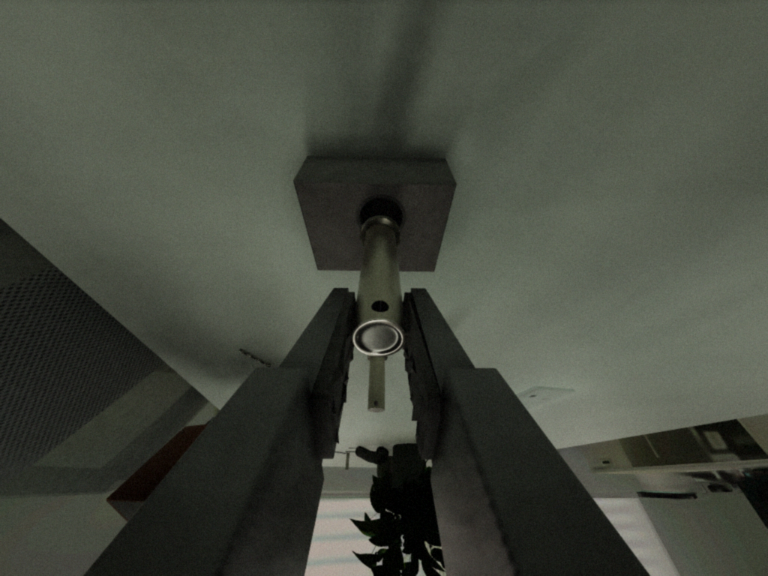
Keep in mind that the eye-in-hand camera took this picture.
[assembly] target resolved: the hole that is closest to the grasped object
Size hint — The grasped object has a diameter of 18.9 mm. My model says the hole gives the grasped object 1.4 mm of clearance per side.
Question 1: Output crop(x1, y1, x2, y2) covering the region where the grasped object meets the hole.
crop(260, 140, 500, 380)
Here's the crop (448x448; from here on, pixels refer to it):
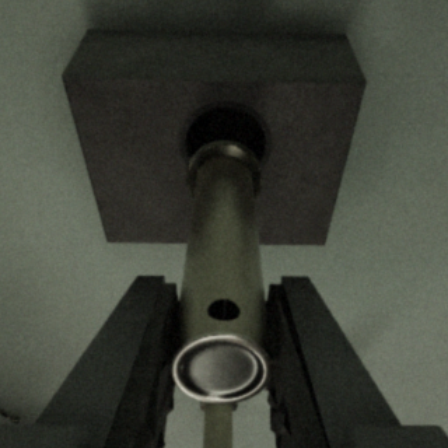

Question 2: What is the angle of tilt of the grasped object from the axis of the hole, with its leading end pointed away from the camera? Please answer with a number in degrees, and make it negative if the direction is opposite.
13

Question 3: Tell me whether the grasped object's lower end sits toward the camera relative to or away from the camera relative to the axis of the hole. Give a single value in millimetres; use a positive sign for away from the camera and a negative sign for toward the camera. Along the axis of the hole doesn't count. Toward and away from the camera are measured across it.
0.0

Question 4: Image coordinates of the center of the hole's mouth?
(225, 145)

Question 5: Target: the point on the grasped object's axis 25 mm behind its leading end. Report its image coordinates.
(223, 226)

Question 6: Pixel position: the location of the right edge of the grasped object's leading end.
(262, 177)

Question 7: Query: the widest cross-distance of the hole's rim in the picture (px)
80

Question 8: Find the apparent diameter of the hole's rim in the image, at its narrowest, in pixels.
71

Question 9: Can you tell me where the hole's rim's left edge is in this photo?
(185, 144)

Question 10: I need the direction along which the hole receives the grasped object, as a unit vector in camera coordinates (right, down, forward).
[0.00, -0.75, 0.66]

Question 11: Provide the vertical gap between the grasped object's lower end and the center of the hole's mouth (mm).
13.8

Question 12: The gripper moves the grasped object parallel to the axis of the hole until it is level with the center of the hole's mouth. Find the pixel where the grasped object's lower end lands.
(224, 145)
